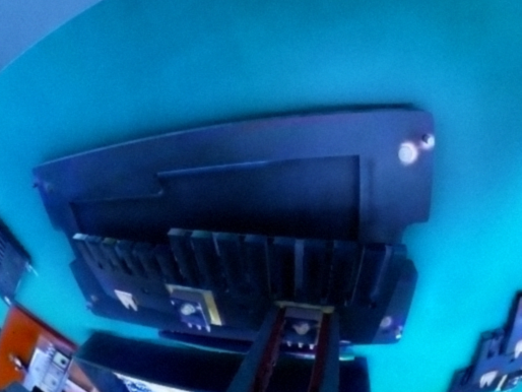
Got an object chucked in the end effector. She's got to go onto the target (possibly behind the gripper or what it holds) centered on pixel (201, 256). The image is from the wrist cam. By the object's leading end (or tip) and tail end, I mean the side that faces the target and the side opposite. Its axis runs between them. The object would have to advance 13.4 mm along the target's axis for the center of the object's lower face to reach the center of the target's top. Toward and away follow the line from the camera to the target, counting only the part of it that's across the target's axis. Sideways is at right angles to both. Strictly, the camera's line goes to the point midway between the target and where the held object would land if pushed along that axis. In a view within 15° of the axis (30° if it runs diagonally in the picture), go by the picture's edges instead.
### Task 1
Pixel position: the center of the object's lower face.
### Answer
(213, 284)
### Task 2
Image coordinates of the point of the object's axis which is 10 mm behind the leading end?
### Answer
(205, 301)
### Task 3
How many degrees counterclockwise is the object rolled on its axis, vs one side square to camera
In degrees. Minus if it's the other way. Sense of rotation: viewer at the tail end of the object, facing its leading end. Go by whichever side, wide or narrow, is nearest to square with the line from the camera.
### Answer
26
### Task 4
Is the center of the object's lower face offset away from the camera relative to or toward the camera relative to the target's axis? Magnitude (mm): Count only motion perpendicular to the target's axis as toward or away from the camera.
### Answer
away, 0.3 mm
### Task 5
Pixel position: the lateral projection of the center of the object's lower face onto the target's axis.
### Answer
(191, 272)
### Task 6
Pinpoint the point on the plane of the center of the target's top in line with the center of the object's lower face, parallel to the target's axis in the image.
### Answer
(221, 268)
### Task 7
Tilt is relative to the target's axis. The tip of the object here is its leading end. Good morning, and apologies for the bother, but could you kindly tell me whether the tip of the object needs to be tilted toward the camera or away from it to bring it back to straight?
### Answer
Away
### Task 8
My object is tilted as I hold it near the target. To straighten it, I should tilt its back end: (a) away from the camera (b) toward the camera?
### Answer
b
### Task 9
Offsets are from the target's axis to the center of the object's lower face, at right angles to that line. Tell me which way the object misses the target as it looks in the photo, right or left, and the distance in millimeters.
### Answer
Right, 11.5 millimeters
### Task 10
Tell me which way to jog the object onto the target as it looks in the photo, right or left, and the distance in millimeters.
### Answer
Left, 11.5 millimeters
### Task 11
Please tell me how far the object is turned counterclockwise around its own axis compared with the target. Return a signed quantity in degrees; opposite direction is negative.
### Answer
-3
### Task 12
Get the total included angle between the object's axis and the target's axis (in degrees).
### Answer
12°
